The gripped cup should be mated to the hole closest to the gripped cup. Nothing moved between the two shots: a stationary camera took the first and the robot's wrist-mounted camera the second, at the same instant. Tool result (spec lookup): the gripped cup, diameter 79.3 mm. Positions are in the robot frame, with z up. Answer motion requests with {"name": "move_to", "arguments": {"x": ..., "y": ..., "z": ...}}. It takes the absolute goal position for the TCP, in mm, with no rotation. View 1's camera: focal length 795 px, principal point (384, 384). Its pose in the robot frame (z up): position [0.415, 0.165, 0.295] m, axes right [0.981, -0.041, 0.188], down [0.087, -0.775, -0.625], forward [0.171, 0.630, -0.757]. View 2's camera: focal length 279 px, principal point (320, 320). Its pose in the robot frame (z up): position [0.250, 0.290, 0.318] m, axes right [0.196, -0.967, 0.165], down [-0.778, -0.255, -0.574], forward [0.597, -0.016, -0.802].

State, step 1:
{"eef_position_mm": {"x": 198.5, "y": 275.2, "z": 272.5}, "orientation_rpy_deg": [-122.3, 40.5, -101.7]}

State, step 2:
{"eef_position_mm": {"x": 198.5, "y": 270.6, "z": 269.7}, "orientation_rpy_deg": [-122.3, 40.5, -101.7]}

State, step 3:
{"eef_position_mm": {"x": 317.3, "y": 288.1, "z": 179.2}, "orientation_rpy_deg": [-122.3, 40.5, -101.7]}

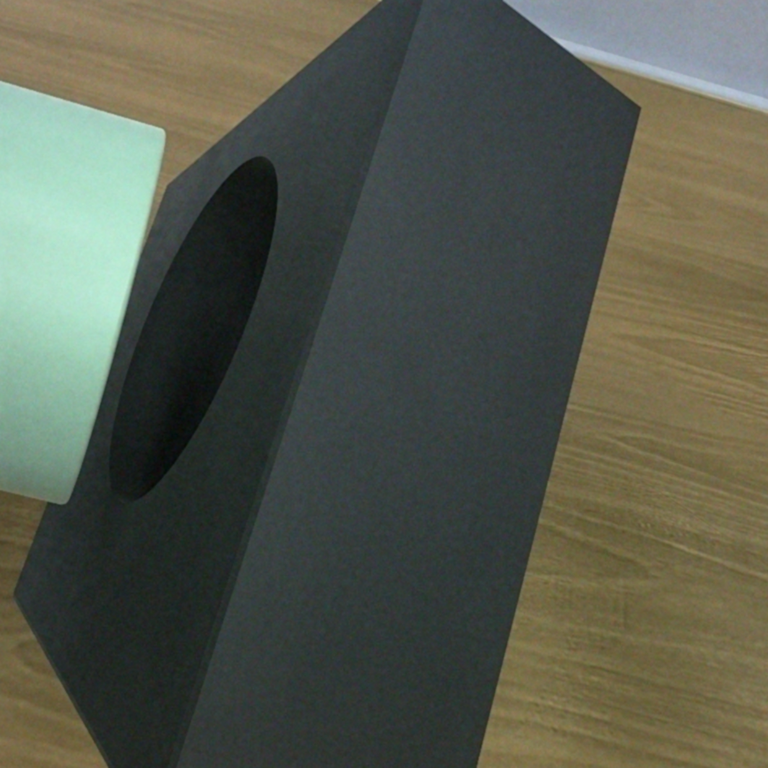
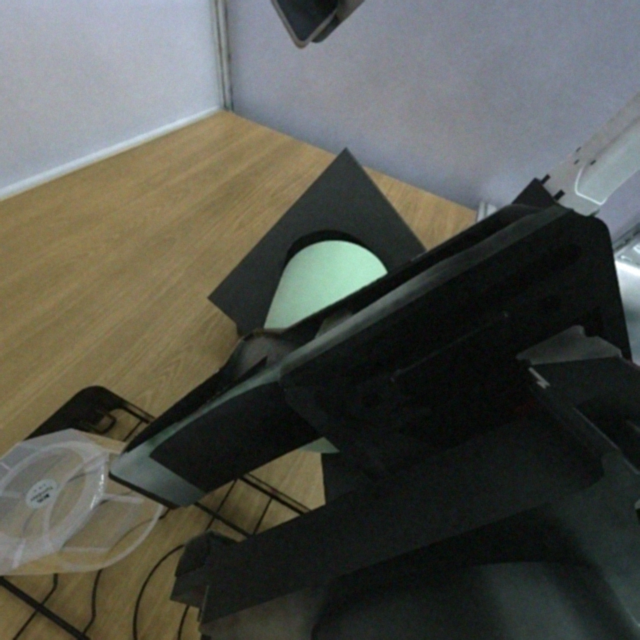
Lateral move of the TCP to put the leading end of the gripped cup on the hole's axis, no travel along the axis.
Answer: {"name": "move_to", "arguments": {"x": 316.9, "y": 294.5, "z": 178.3}}

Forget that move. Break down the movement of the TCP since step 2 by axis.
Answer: {"x": 118.8, "y": 17.5, "z": -90.5}

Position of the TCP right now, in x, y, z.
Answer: {"x": 317.3, "y": 288.1, "z": 179.2}
